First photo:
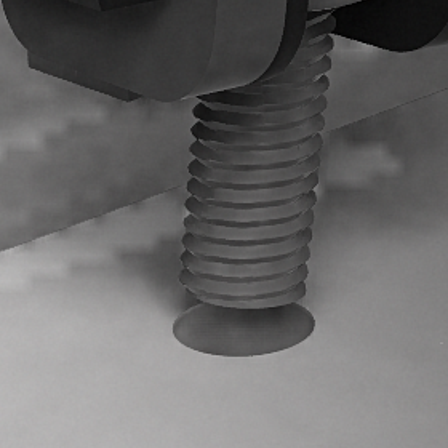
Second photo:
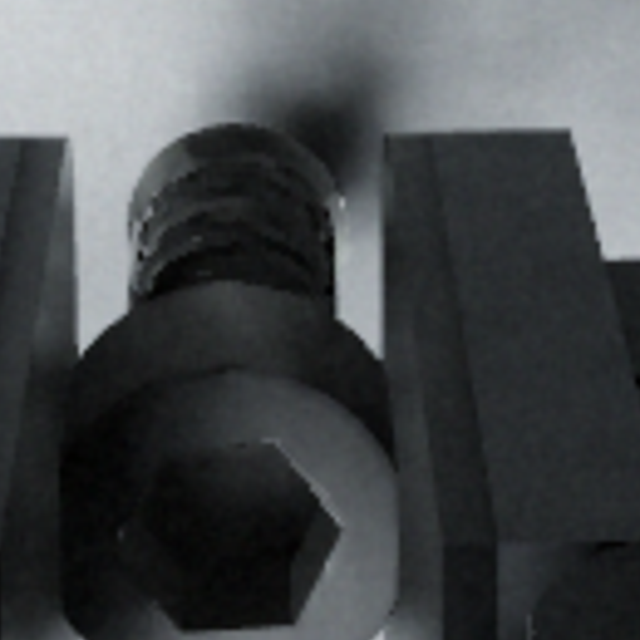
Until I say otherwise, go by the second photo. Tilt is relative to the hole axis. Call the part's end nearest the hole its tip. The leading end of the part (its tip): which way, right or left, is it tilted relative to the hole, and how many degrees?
Left, 6°
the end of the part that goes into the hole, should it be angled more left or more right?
right
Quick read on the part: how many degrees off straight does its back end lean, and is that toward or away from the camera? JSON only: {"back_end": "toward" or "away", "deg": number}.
{"back_end": "toward", "deg": 3}
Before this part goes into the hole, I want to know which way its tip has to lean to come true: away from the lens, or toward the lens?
Toward the lens
